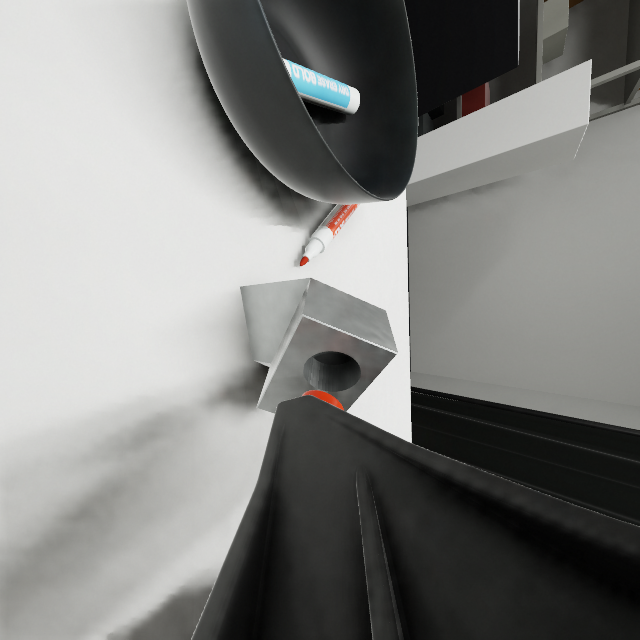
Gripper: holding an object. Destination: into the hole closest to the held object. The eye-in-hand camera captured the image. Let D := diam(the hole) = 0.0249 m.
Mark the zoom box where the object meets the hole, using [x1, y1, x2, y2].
[250, 300, 380, 430]
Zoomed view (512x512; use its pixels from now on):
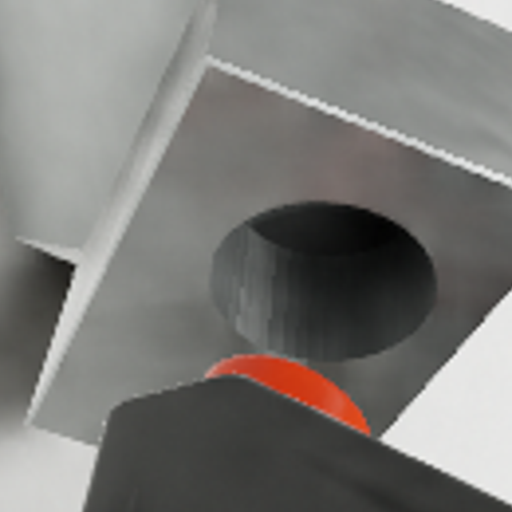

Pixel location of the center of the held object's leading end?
x=286, y=417

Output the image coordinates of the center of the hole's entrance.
x=321, y=287

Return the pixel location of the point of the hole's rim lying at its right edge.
x=436, y=294

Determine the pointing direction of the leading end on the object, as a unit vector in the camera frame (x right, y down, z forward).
[0.36, -0.53, 0.77]

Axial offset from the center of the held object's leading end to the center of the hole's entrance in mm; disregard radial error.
17.8 mm

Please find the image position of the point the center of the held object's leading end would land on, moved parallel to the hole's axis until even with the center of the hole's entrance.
x=296, y=276

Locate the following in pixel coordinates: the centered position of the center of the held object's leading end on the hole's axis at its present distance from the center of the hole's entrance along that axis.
x=316, y=428
